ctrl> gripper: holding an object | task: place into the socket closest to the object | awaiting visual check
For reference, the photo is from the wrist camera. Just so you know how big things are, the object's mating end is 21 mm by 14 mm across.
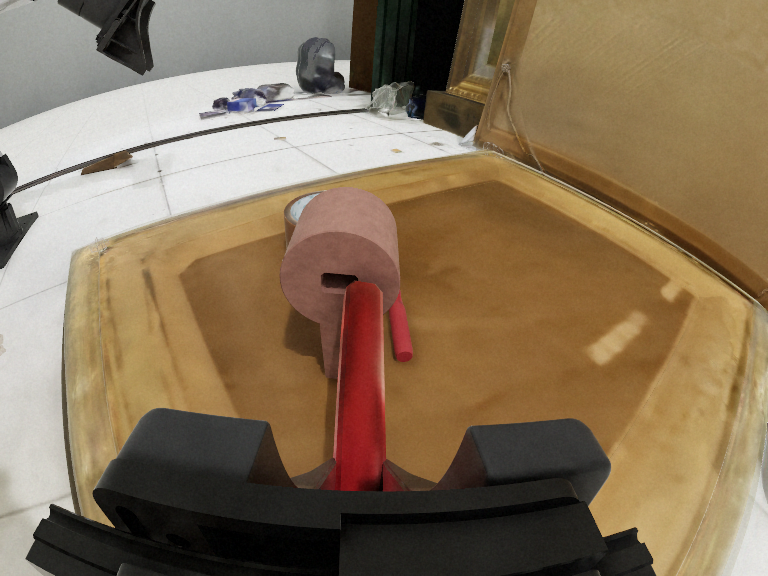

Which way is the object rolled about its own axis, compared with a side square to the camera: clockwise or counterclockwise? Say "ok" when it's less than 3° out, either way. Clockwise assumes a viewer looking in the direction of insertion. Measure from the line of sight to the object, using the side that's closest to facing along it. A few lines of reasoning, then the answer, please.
Across its leading end, its midline runs from (351, 286) to (375, 290)
Square to the camera, that would run from (350, 287) to (375, 288)
So it's rolled about 10° clockwise
Answer: Clockwise
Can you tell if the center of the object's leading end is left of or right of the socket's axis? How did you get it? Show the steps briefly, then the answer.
Leading end at (363, 288), socket at (339, 284)
Gap along the axis ≈ 2.3 mm
Pushed straight in, it lands at (363, 285)
Its miss has a component of 24.3 px right
Scale that way ≈ 1.71 px/mm
Offset = 24.3 / 1.71 = 14.2 mm
Answer: Right
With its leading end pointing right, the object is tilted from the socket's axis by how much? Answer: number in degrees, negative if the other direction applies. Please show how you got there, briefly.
Leading end at (363, 288)
50 mm back along its center line: (360, 360)
If it were straight, that would be at (359, 352)
The difference has a component of 1.9 px right
At about 2.06 px/mm, that's 1.9 / 2.06 = 0.9 mm
Its tail end leans asin(0.9 / 50) = 1° that way, so its leading end points left
Answer: -1
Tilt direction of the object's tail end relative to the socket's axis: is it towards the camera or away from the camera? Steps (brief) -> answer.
Leading end at (363, 288)
50 mm back along its center line: (360, 360)
If it were straight, that would be at (359, 352)
The difference has a component of 7.8 px away from the camera
At about 1.36 px/mm, that's 7.8 / 1.36 = 5.7 mm
Its tail end leans asin(5.7 / 50) = 7° that way, so its leading end points towards the camera
Answer: Away
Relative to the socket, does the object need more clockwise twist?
No.
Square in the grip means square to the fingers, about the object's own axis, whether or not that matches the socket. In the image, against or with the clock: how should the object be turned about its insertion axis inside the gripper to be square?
against the clock
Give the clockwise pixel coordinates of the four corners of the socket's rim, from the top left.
(320, 272), (358, 275), (356, 295), (320, 292)
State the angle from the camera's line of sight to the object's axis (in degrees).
45°
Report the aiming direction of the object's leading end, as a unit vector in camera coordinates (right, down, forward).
[-0.01, -0.70, 0.71]
